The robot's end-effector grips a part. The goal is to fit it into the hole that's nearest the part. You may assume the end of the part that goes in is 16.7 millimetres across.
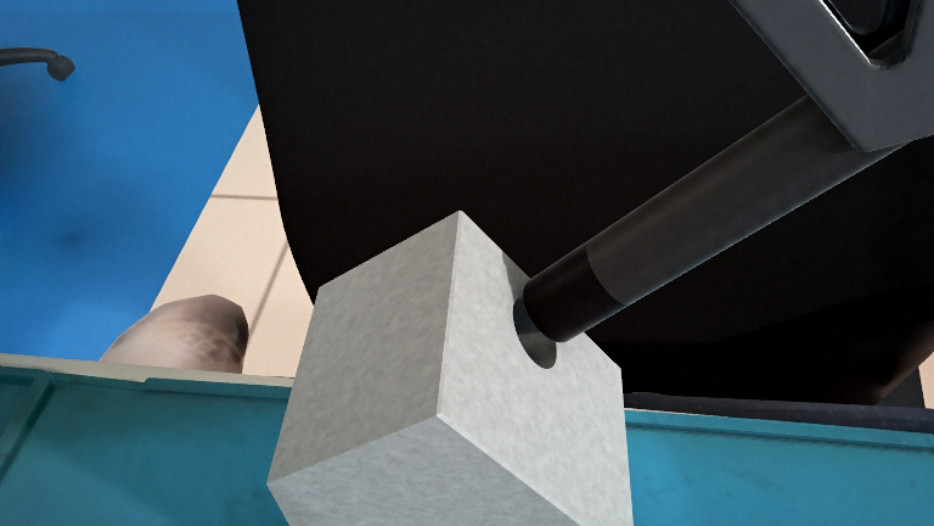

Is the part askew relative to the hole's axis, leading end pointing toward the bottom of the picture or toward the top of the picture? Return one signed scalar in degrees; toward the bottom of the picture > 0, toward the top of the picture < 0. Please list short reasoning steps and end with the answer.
Leading end at [544, 312]
50 mm back along its center line: [733, 194]
If it were straight, that would be at [751, 220]
The difference has a component of 30.7 px toward the top of the picture
At about 5.02 px/mm, that's 30.7 / 5.02 = 6.1 mm
Its back end leans asin(6.1 / 50) = 7° that way, so its leading end points toward the bottom of the picture
Final answer: 7
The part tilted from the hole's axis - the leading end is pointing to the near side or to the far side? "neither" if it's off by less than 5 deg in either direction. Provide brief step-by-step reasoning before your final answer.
If it were straight, the part would be seen about 65° from end-on
It's seen about 62° from end-on
Its back end leans 65 - 62 = 3° to the near side, so its leading end points to the far side
Final answer: neither
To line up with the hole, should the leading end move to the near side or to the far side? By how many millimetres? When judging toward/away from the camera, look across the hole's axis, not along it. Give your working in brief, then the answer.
Leading end at [544, 312], hole at [535, 332]
Gap along the axis ≈ 2.8 mm
Pushed straight in, it lands at [534, 316]
Its miss has a component of 5.9 px to the far side
Scale that way ≈ 1.91 px/mm
Offset = 5.9 / 1.91 = 3.1 mm
Final answer: near side, 3.1 mm
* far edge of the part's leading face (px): [559, 305]
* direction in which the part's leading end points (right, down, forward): [-0.70, 0.50, 0.51]
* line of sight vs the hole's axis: 64 deg
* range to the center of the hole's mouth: 18.6 cm
